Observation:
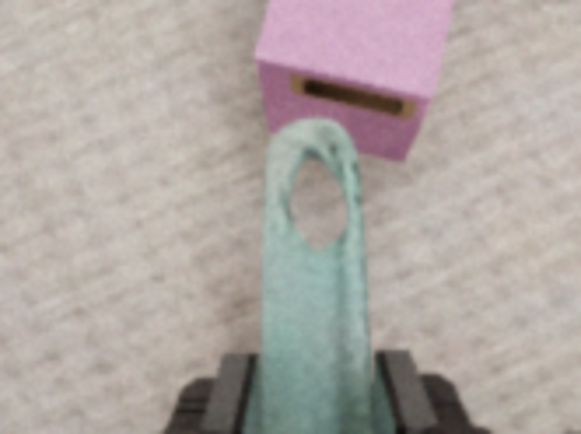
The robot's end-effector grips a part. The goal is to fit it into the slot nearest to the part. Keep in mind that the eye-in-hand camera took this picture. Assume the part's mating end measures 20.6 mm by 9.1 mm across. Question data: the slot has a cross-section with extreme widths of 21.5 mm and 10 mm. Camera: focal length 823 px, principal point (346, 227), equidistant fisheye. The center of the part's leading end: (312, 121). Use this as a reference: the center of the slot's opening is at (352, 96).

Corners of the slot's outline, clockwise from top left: (302, 77), (404, 101), (399, 115), (302, 93)
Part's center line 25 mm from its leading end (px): (314, 243)
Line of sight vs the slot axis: 71 degrees
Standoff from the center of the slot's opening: 8.3 mm
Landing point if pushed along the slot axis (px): (321, 84)
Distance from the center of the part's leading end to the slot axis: 7.5 mm
